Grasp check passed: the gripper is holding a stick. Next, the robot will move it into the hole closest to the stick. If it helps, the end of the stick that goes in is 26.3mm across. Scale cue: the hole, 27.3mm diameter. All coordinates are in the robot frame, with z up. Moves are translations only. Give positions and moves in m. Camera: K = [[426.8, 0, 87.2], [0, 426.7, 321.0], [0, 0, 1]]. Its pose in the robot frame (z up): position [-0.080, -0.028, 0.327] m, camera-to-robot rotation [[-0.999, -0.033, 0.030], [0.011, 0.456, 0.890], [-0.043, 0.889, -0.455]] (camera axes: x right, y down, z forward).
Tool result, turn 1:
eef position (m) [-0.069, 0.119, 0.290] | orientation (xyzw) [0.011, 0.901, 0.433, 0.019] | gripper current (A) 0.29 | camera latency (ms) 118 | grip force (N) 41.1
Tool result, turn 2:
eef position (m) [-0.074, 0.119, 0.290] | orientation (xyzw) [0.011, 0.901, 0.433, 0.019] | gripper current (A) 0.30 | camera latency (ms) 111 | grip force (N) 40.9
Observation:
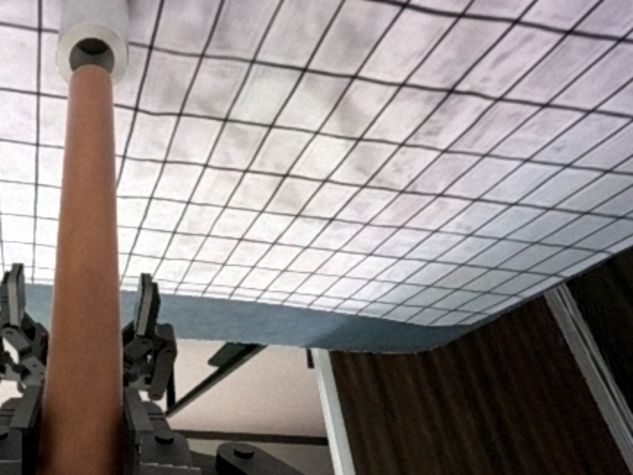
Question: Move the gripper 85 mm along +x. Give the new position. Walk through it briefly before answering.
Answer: Now at [-0.074, 0.119, 0.290]
Move by [0.085, 0.000, 0.000]
x: -0.074 + 0.085 = 0.011
y: 0.119 + 0.000 = 0.119
z: 0.290 + 0.000 = 0.290
Answer: [0.011, 0.119, 0.290]
